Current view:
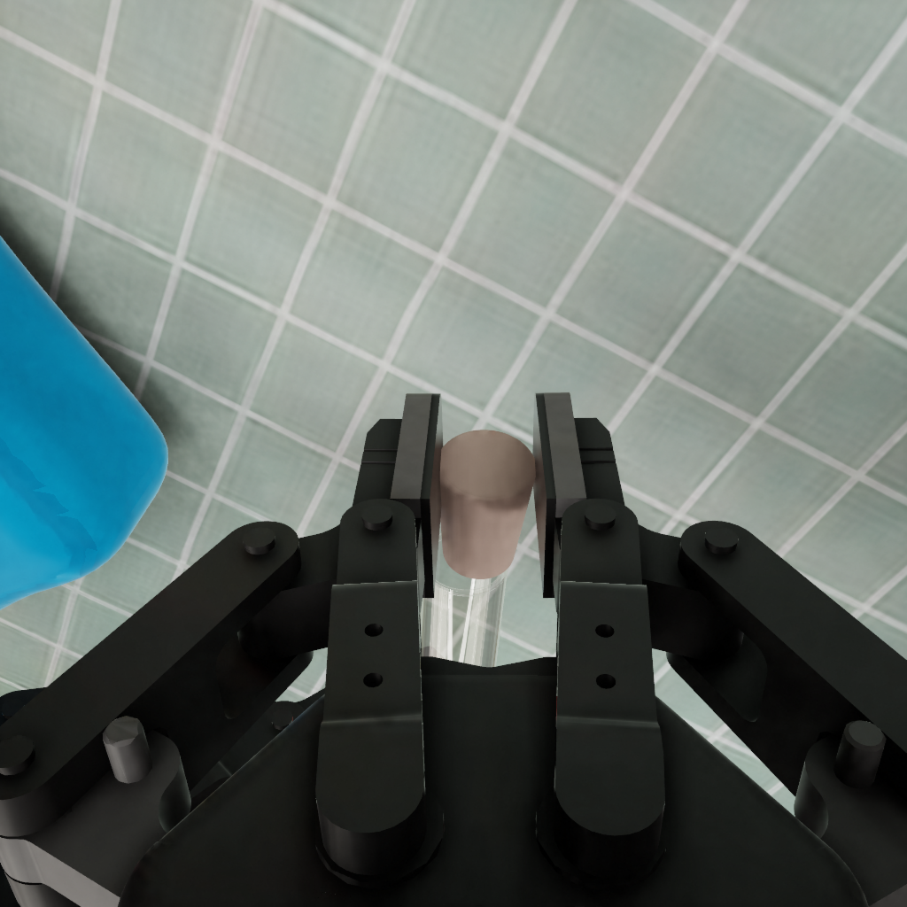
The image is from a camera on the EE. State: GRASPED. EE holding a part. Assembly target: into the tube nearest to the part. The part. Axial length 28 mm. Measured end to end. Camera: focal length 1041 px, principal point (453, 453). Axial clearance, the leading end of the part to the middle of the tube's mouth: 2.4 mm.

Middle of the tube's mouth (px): (464, 560)
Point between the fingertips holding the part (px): (488, 452)
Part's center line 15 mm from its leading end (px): (482, 505)
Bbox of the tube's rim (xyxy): [425, 533, 503, 588]
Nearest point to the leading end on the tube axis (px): (465, 552)
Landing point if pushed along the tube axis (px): (477, 560)
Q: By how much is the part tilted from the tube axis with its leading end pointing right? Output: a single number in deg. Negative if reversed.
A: 0
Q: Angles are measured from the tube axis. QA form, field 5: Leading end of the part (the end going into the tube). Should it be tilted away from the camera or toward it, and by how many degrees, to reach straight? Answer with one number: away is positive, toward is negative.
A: -7°
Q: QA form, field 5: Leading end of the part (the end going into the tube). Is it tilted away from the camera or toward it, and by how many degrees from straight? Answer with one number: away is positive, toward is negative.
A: 7°
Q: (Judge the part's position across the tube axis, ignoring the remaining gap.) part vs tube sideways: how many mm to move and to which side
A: 3 mm, left
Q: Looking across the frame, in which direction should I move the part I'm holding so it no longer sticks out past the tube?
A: To the left.
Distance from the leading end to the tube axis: 3 mm
